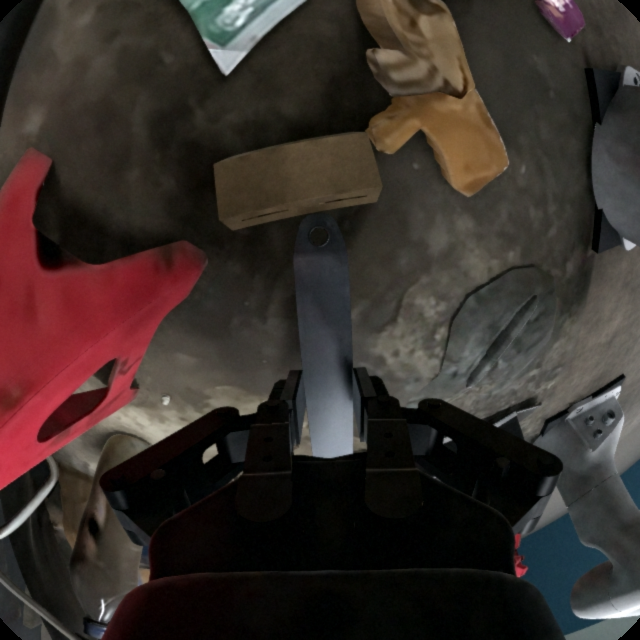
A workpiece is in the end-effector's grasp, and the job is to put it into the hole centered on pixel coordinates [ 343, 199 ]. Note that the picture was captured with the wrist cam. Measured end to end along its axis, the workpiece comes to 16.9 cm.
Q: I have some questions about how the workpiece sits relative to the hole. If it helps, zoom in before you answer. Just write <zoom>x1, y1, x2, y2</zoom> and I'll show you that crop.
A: <zoom>230, 160, 430, 360</zoom>
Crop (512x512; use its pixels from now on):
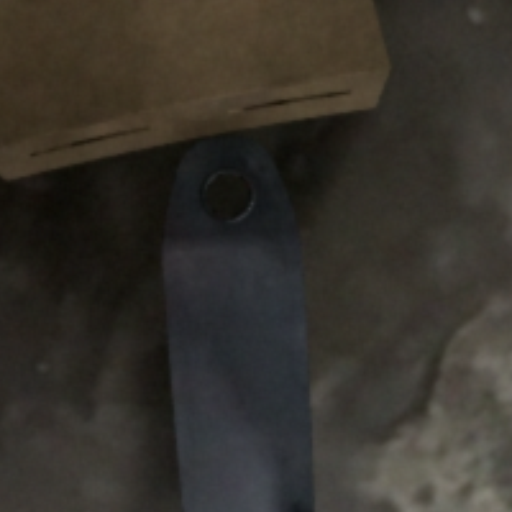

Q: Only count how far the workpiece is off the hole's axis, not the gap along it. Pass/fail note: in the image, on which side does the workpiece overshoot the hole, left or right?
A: Left

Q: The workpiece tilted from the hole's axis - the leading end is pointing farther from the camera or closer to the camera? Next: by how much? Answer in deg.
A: closer, 10 degrees

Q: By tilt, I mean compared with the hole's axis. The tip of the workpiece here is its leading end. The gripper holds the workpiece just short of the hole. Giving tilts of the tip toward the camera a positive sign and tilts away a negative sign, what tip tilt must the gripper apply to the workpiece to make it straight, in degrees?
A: -10°

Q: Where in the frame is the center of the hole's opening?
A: (290, 101)

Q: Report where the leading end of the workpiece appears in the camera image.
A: (223, 136)

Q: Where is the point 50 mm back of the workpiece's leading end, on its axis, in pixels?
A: (241, 403)

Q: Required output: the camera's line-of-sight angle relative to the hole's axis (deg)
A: 70 degrees

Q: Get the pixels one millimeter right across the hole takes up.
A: 5.5

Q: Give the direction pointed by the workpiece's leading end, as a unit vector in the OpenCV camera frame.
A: [-0.07, -0.98, -0.20]

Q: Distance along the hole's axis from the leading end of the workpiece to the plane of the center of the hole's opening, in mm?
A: 3.3 mm

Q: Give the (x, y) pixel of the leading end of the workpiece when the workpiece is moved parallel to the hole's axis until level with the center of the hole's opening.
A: (220, 119)

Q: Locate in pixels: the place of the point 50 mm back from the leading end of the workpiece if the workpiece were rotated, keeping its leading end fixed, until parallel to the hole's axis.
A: (275, 404)
